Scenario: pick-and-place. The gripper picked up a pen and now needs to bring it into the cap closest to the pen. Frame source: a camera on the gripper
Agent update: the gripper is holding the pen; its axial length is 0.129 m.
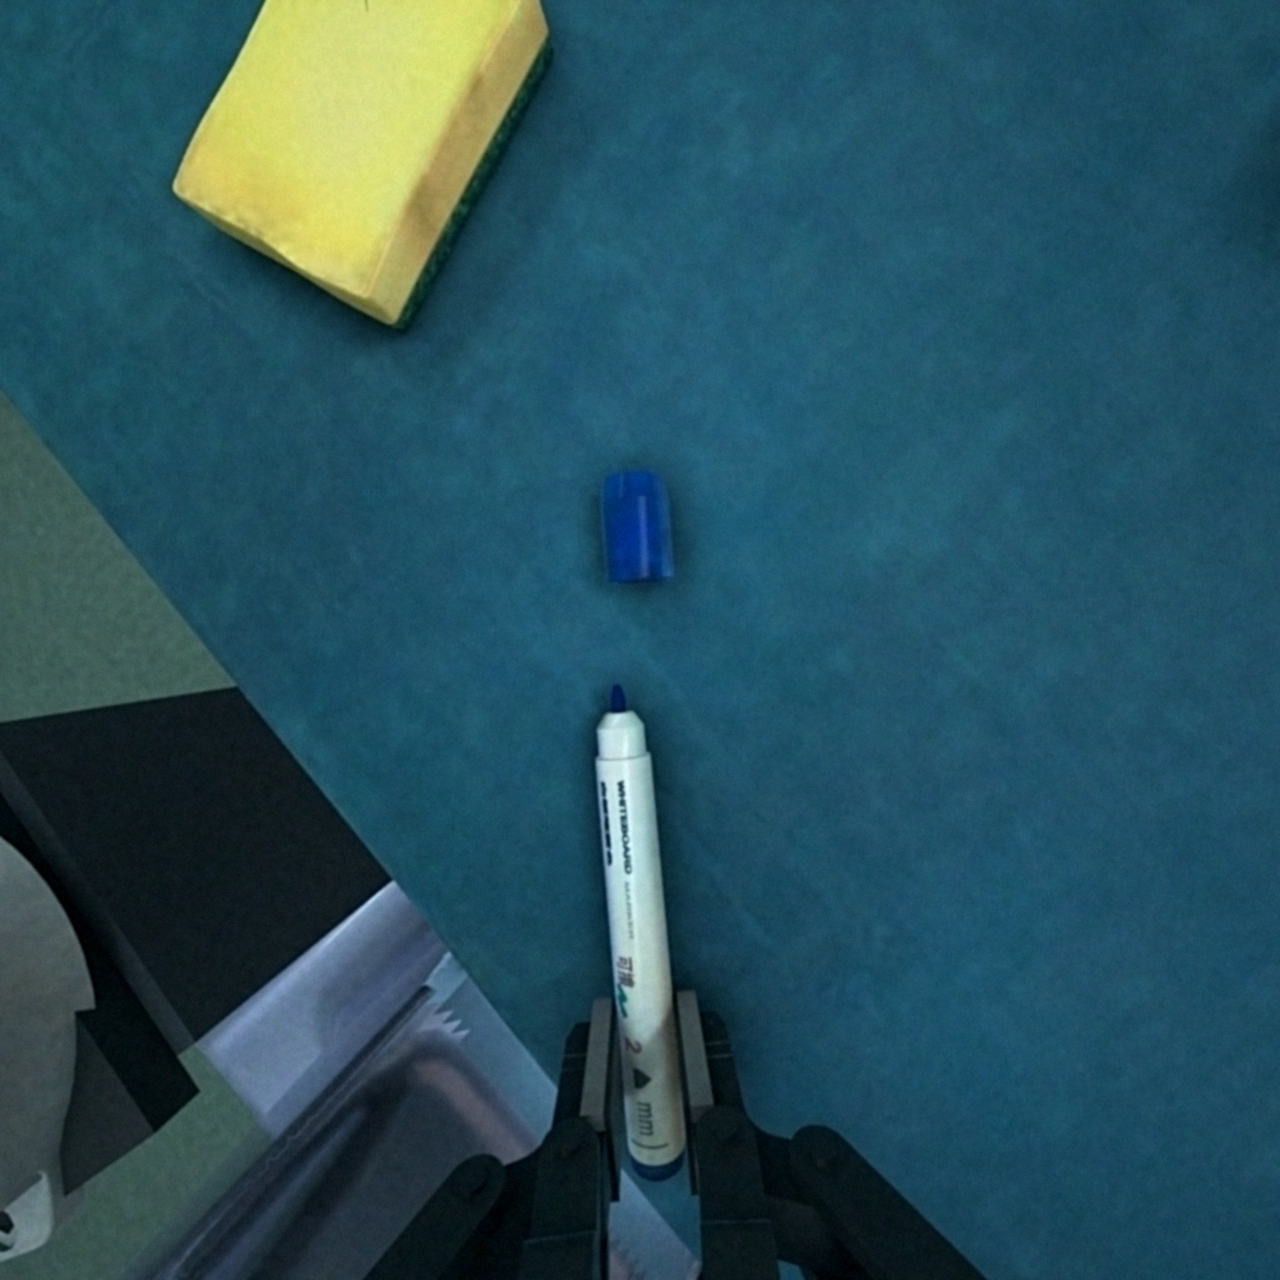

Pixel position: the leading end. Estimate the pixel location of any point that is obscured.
(616, 684)
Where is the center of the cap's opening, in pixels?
(640, 581)
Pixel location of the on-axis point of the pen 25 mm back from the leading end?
(624, 772)
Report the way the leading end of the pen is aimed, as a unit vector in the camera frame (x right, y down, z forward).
[-0.09, -0.99, 0.06]
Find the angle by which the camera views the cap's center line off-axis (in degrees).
87 deg
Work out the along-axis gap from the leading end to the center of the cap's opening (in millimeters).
28.8 mm
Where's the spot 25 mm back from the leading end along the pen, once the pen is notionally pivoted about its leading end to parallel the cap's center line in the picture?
(623, 770)
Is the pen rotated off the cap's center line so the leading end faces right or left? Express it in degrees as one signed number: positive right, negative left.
-1
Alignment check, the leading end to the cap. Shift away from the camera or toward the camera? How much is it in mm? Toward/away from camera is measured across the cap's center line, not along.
Hard to tell from this view: probably between 10.0 mm toward and 10.0 mm away. I'd look again from closer, or from another side.
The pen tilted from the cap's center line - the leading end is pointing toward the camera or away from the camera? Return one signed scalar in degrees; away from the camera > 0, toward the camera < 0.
6
